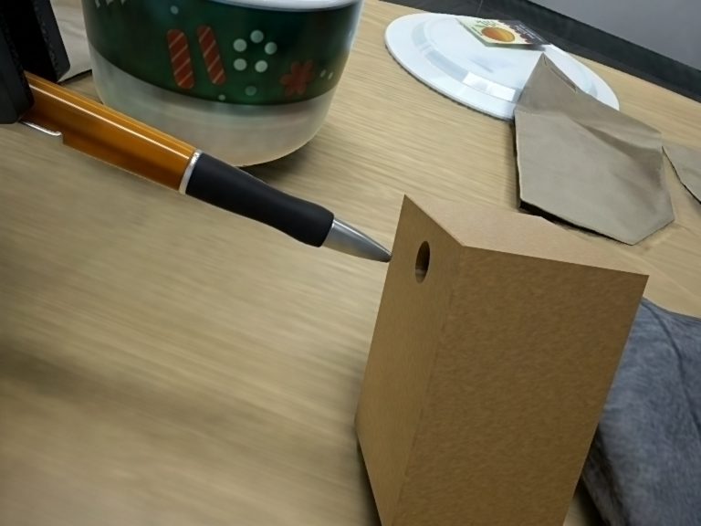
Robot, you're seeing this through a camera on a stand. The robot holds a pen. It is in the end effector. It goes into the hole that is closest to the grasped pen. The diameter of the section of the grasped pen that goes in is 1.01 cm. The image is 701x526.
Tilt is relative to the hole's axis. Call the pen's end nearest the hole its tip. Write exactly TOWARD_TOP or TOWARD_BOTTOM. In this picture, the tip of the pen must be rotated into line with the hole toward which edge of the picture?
TOWARD_TOP
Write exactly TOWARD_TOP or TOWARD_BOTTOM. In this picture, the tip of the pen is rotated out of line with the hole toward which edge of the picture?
TOWARD_BOTTOM
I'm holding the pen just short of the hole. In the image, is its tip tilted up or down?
Down
